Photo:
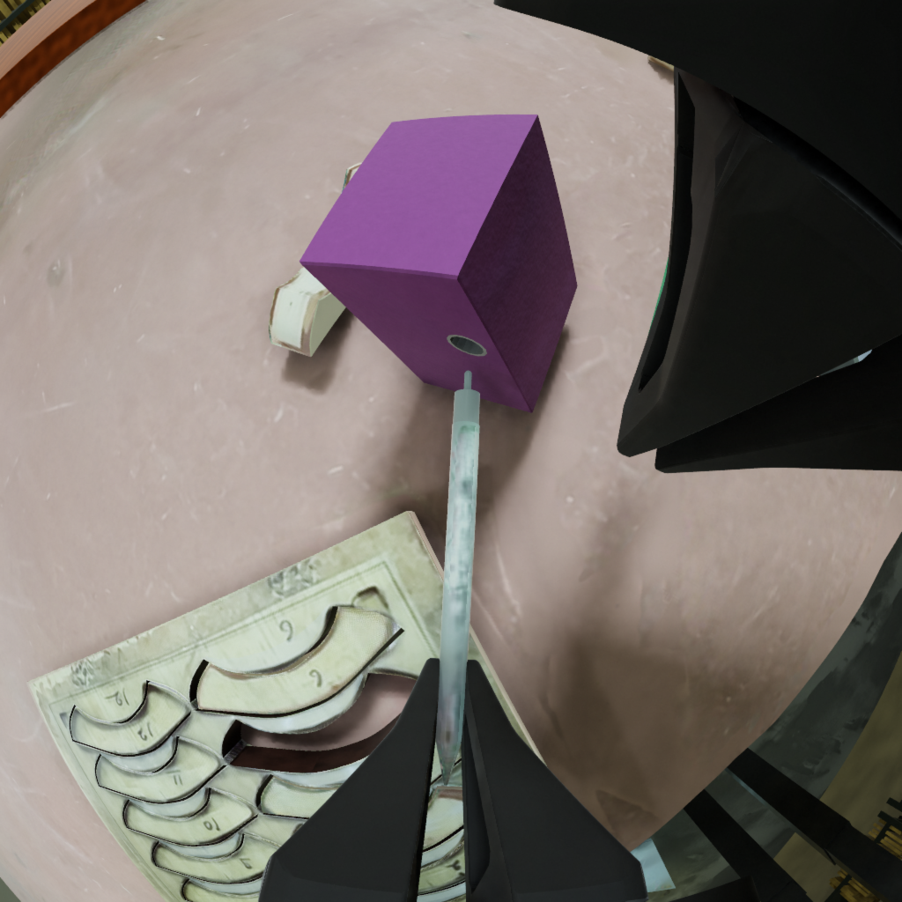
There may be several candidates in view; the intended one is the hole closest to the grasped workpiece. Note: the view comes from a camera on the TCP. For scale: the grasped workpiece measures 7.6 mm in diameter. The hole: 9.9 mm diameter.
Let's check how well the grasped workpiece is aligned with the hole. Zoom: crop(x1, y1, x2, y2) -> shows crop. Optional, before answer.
crop(340, 300, 550, 510)
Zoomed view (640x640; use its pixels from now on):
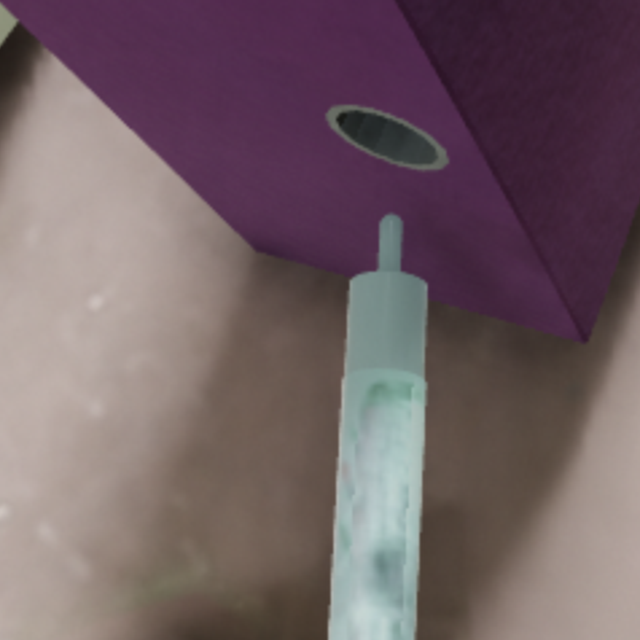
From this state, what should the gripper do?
Swing the grasped workpiece's rear end 18° to the left and 8° away from the viewer, pivoting on its leading end. Move the grasped workpiece 3.1 mm to the left and 7.9 mm toward the viewer. Then guide it straight in.
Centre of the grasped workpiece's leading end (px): (391, 214)
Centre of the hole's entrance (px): (387, 138)
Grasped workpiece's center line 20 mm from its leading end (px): (382, 418)
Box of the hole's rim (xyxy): [336, 110, 438, 165]
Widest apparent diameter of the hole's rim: 110 px
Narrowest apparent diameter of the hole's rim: 37 px
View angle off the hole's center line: 70°
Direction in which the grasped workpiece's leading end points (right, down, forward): [0.05, -0.97, 0.23]
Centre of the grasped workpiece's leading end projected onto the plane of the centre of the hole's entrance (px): (407, 177)
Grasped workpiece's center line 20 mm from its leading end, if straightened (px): (312, 407)
